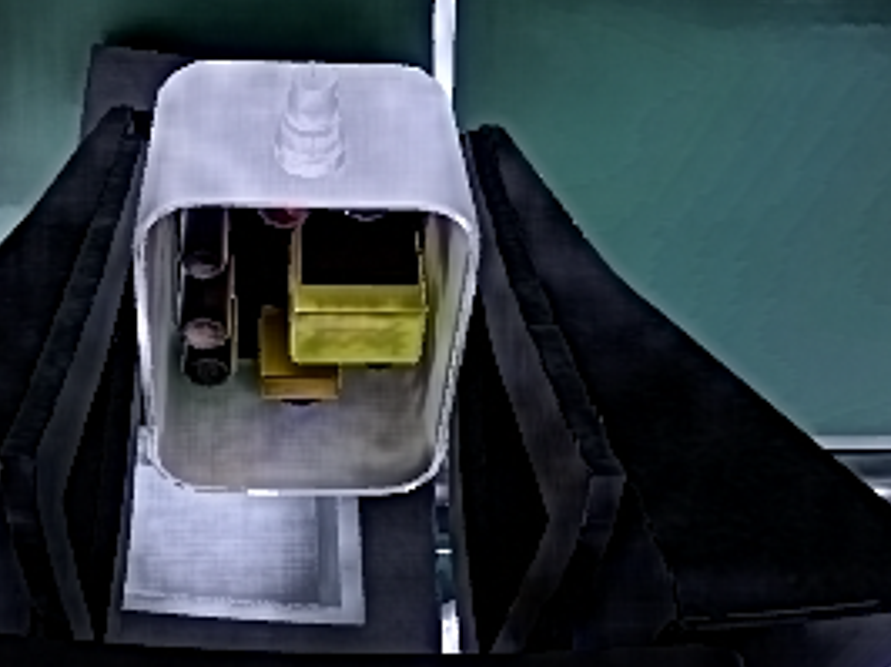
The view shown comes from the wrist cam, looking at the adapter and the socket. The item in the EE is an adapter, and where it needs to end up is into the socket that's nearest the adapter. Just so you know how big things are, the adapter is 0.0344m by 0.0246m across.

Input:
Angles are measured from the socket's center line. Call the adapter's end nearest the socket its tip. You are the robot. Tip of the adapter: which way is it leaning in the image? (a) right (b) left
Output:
a
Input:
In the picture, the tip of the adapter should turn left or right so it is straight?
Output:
left
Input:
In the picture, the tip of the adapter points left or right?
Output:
right
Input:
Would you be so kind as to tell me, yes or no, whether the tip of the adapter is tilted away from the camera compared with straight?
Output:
No
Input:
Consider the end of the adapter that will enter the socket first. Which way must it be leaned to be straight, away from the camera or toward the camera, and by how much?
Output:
Away from the camera, 11°
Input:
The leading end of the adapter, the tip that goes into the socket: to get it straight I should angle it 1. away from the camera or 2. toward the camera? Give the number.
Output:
1
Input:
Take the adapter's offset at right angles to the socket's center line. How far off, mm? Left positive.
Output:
-4 mm
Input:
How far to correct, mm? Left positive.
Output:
4 mm
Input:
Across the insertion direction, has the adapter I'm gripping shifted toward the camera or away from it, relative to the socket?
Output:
It has shifted away from the camera.
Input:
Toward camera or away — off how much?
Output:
6 mm away from the camera.
